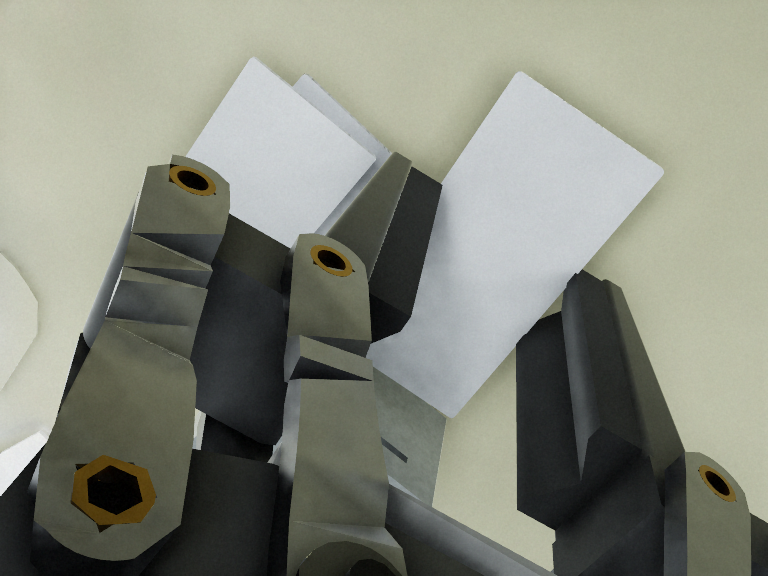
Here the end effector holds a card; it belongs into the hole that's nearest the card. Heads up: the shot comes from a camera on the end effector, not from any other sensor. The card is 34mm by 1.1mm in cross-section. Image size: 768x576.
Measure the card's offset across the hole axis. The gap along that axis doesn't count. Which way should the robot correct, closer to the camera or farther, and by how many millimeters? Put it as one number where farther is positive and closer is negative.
-7.4 mm
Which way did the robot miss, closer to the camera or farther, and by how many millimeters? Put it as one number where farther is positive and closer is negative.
+7.4 mm
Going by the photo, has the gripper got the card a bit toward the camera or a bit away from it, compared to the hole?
A bit away from the camera, 7.4 mm.
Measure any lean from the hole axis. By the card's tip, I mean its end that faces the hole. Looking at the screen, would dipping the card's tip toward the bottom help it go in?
No
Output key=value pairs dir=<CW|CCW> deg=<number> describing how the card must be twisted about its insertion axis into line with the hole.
dir=CCW deg=6
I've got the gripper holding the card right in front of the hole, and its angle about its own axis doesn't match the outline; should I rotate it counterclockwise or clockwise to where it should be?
Rotate it 6° counterclockwise.
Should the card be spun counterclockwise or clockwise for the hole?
Counterclockwise
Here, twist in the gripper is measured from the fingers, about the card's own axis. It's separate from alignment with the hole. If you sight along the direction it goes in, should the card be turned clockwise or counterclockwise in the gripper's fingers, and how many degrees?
Counterclockwise, 7 degrees
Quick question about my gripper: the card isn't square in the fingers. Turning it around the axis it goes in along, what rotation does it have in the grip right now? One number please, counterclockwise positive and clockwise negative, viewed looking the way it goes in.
-7°
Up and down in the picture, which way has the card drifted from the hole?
Up
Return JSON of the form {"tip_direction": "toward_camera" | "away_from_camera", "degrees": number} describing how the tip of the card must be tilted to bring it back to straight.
{"tip_direction": "toward_camera", "degrees": 2}
